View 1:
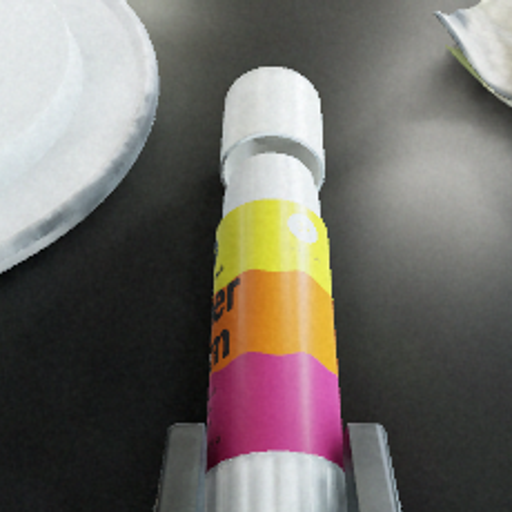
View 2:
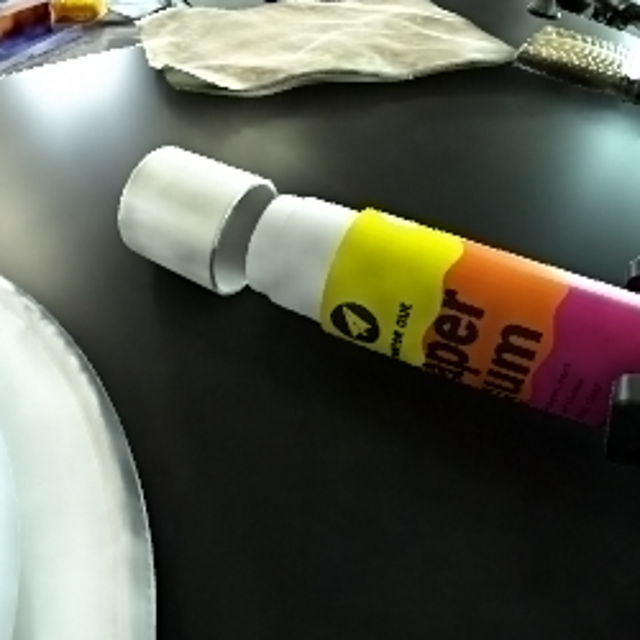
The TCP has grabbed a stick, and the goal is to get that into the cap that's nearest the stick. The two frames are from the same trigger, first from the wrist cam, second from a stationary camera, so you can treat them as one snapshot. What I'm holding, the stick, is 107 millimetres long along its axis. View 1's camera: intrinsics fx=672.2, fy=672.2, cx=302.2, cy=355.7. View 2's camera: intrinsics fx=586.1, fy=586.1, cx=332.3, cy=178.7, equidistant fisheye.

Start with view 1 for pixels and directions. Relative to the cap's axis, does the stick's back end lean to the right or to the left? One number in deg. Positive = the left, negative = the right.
-1

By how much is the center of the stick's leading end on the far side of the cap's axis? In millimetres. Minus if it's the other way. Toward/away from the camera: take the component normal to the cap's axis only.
-2.4

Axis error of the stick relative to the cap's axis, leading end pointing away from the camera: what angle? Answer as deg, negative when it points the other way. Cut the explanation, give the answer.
+1

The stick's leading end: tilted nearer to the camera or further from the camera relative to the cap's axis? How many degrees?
further, 1 degree
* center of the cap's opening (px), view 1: (272, 174)
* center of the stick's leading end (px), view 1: (271, 185)
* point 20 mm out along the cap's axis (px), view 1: (271, 225)
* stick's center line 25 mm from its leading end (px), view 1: (272, 252)
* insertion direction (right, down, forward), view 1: [-0.02, -0.85, 0.53]
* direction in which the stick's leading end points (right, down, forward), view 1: [-0.03, -0.84, 0.55]
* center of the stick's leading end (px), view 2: (271, 241)
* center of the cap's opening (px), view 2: (247, 238)
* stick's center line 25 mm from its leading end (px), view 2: (368, 277)
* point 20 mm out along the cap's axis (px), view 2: (319, 268)
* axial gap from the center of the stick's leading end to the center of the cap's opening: 7.1 mm
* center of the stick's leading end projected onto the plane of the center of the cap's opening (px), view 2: (246, 231)
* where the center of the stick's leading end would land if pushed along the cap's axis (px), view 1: (271, 168)

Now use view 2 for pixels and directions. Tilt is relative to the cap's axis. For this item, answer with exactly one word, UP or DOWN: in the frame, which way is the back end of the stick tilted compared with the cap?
UP

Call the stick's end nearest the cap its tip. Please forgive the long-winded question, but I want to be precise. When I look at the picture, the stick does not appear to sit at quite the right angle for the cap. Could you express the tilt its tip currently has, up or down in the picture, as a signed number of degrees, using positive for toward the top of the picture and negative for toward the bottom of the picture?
-2°
